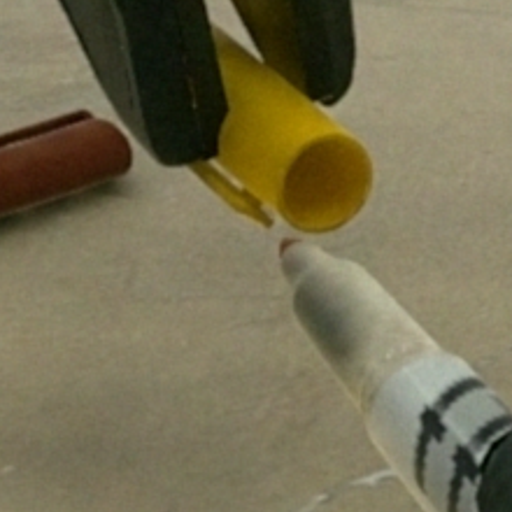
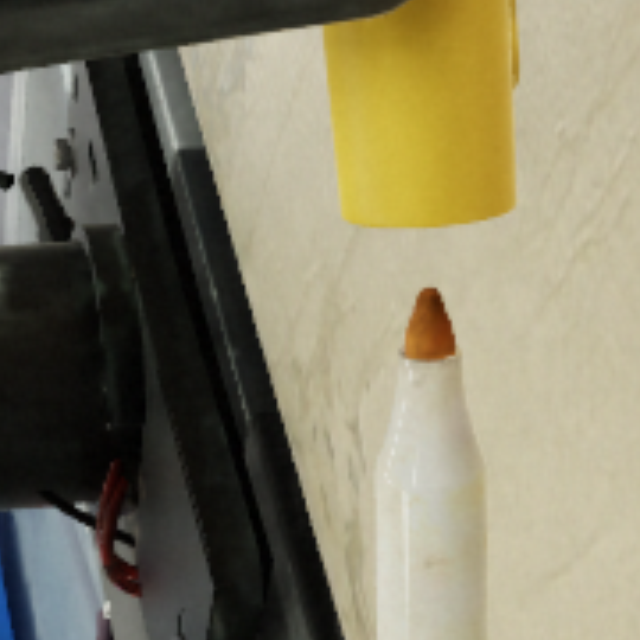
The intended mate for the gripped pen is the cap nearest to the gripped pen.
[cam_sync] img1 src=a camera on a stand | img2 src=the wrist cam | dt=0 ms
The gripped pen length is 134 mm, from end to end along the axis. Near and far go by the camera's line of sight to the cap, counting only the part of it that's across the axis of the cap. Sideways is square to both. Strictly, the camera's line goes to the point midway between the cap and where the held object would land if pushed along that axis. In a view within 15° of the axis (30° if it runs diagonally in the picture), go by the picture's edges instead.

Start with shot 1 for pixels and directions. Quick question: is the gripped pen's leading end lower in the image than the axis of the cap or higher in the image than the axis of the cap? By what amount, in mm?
6.9 mm lower
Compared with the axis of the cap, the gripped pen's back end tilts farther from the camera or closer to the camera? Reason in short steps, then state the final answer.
If it were straight, the gripped pen would be seen about 36° from end-on
It's seen about 30° from end-on
Its back end leans 36 - 30 = 6° closer to the camera, so its leading end points farther from the camera
Answer: closer
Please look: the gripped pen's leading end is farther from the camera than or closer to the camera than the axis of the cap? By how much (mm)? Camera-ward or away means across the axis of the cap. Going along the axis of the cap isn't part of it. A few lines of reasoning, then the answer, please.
Shot 1: leading end at (285, 243), cap at (325, 184)
Shot 2: leading end at (429, 288), cap at (429, 210)
Let g be the gap along the axis, d the offset away from shot 1's camera, and s the offset downward in shot 1
s ≈ 6.9 mm
In shot 1 it looks 0.7 mm out along the axis: 0.58 g + 0.82 d - 0.03 s = 0.7
In shot 2 it looks 5.2 mm out along the axis: 0.98 g + 0.09 d - 0.18 s = 5.2
Solving: g = 6.9 mm, d = -3.8 mm
Answer: 3.8 mm closer
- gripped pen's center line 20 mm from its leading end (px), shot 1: (361, 332)
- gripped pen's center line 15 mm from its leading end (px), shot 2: (432, 489)
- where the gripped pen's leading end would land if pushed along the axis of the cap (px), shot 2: (422, 187)
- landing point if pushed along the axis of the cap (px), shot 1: (255, 214)
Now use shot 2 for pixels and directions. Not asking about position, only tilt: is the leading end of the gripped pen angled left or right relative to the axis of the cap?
right
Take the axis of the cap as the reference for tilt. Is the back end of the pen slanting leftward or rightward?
It slants leftward.
